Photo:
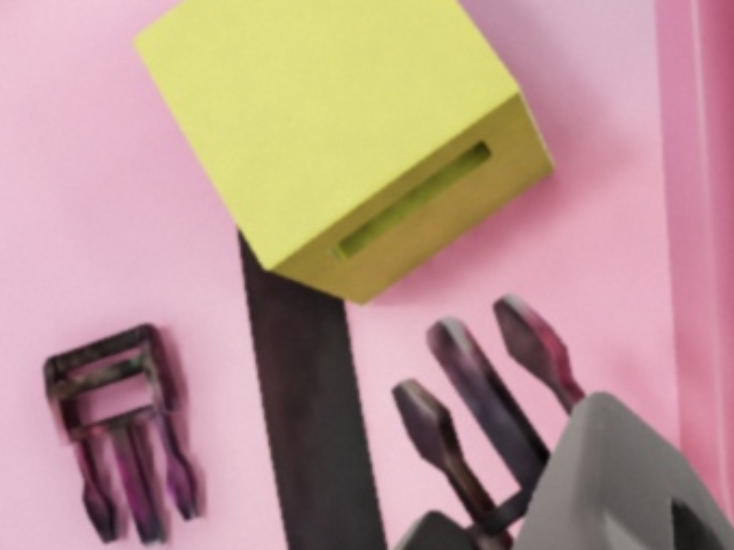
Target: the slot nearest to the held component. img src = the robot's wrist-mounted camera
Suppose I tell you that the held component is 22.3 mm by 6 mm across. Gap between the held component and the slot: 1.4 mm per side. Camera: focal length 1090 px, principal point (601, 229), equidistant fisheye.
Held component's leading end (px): (439, 324)
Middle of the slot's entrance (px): (411, 202)
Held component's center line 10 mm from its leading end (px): (487, 398)
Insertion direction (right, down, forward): [-0.58, -0.80, 0.18]
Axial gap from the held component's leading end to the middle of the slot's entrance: 19.5 mm
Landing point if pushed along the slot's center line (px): (347, 185)
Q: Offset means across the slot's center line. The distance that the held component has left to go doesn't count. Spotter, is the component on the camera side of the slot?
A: Yes
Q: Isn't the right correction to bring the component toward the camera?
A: No
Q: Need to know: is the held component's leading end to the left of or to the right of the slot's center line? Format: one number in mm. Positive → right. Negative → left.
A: -5.4
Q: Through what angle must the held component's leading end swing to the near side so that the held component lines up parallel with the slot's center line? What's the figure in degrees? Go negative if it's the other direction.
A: 3
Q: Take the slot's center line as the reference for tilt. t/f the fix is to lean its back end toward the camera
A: false
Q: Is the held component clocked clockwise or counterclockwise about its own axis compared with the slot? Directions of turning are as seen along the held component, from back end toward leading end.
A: Counterclockwise
